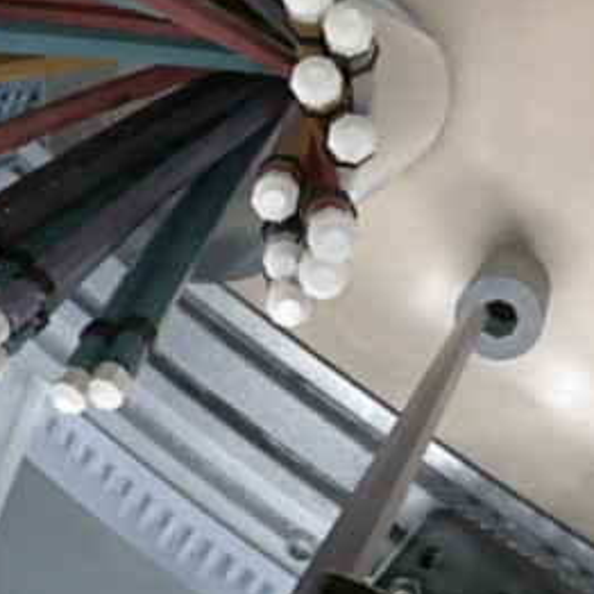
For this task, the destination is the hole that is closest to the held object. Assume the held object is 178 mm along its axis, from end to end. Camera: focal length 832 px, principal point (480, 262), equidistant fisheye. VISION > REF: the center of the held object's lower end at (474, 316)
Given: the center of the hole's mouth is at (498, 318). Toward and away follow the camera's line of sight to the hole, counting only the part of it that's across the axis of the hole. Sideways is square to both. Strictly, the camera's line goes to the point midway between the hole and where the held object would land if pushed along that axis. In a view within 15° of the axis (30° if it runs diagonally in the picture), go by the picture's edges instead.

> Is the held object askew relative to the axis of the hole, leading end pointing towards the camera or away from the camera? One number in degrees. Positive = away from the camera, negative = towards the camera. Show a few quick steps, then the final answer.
Leading end at (474, 316)
50 mm back along its center line: (448, 365)
If it were straight, that would be at (440, 377)
The difference has a component of 13.7 px towards the camera
At about 4.24 px/mm, that's 13.7 / 4.24 = 3.2 mm
Its rear end leans asin(3.2 / 50) = 4° that way, so its leading end points away from the camera
Answer: 4
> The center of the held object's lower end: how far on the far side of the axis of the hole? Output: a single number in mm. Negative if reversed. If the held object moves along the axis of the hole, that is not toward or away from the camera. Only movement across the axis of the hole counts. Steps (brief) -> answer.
Leading end at (474, 316), hole at (498, 318)
Gap along the axis ≈ 18.8 mm
Pushed straight in, it lands at (483, 300)
Its miss has a component of 10.1 px towards the camera
Scale that way ≈ 3.22 px/mm
Offset = 10.1 / 3.22 = 3.1 mm
Answer: -3.1
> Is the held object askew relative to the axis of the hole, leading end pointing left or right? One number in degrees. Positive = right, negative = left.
-1
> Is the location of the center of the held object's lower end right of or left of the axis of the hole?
Left
